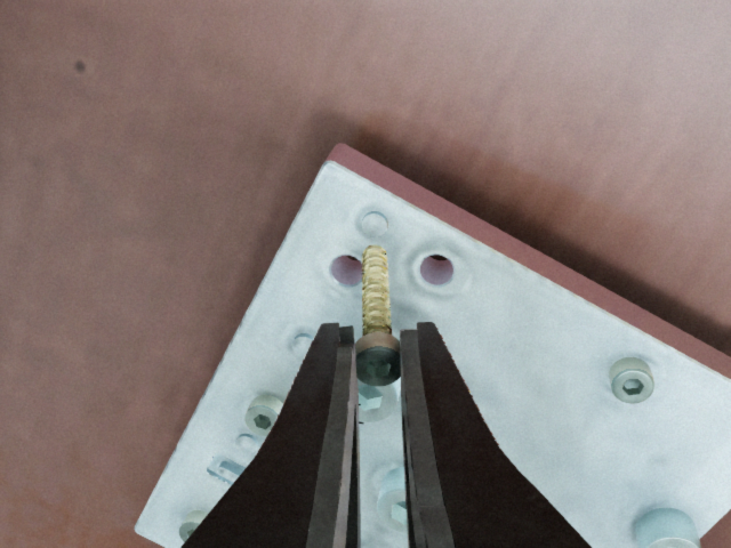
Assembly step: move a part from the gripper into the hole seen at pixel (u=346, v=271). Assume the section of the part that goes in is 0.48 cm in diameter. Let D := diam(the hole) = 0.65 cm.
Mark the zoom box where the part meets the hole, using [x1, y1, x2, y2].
[280, 150, 470, 340]
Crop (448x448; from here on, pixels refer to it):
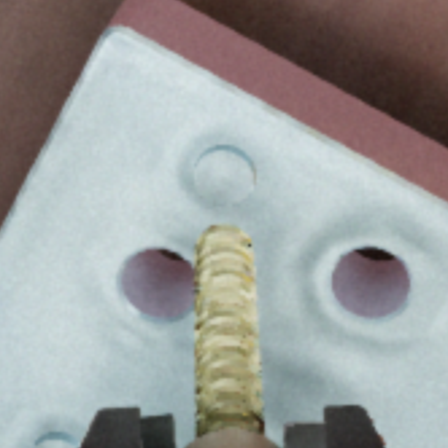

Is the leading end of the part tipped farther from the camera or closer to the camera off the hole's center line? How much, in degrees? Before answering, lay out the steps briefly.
Leading end at (223, 241)
20 mm back along its center line: (229, 386)
If it were straight, that would be at (183, 354)
The difference has a component of 17.4 px farther from the camera
At about 12.1 px/mm, that's 17.4 / 12.1 = 1.4 mm
Its tail end leans asin(1.4 / 20) = 4° that way, so its leading end points closer to the camera
Answer: closer, 4°

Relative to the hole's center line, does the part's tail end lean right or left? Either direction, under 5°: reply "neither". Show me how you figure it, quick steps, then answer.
Leading end at (223, 241)
20 mm back along its center line: (229, 386)
If it were straight, that would be at (183, 354)
The difference has a component of 54.7 px right
At about 13.92 px/mm, that's 54.7 / 13.92 = 3.9 mm
Its tail end leans asin(3.9 / 20) = 11° that way, so its leading end points left
Answer: right

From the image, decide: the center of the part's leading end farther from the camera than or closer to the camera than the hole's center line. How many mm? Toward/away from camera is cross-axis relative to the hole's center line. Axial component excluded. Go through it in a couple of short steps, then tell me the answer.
Leading end at (223, 241), hole at (158, 285)
Gap along the axis ≈ 3.5 mm
Pushed straight in, it lands at (230, 224)
Its miss has a component of 82.4 px closer to the camera
Scale that way ≈ 10.72 px/mm
Offset = 82.4 / 10.72 = 7.7 mm
Answer: closer, 7.7 mm

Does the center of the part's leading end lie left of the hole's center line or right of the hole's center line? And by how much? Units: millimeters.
right, 3.7 mm
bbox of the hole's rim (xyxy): [120, 250, 196, 319]
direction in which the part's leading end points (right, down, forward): [-0.01, -0.55, 0.84]
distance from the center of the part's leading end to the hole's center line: 8.5 mm
